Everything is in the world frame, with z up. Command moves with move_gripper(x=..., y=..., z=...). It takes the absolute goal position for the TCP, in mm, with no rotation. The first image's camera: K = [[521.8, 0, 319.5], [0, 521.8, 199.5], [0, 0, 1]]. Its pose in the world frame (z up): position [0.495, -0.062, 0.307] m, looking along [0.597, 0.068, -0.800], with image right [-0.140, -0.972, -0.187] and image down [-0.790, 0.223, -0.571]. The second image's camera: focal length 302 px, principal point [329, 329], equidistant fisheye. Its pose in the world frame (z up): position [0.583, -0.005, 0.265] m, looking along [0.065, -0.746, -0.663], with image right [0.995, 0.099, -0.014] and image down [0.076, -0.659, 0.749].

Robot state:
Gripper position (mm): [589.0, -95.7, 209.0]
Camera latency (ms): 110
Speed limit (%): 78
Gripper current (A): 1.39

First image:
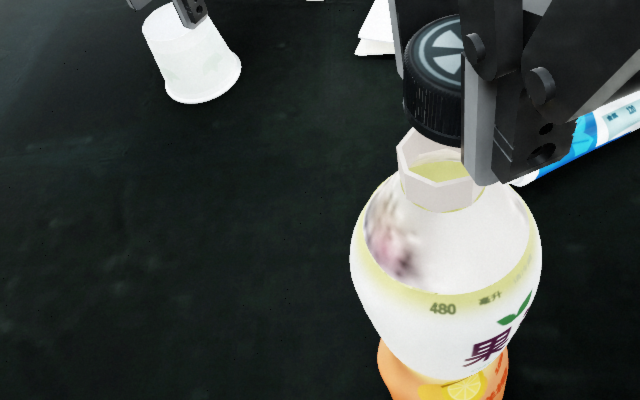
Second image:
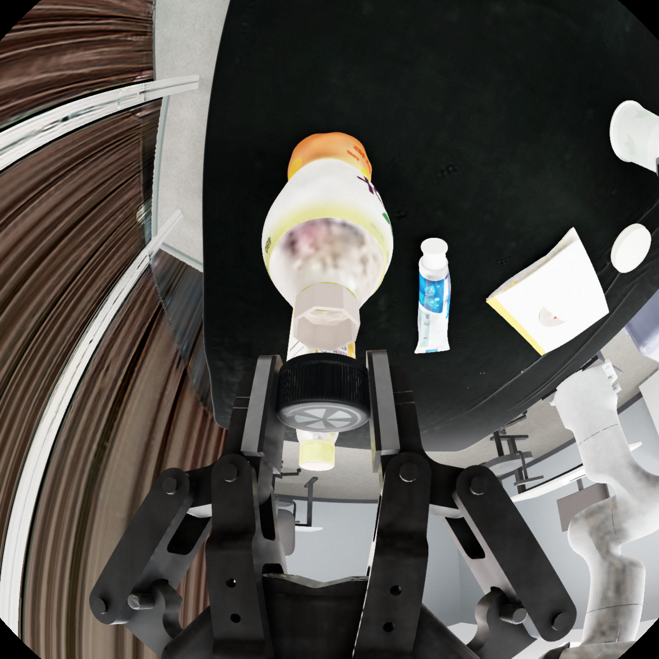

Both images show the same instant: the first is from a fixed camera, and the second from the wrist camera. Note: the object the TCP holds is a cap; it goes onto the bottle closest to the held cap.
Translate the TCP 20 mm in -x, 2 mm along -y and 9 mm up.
move_gripper(x=569.0, y=-97.7, z=218.0)

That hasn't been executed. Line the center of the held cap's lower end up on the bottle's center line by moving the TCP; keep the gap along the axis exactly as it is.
move_gripper(x=588.8, y=-89.6, z=209.0)

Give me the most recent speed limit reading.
78%
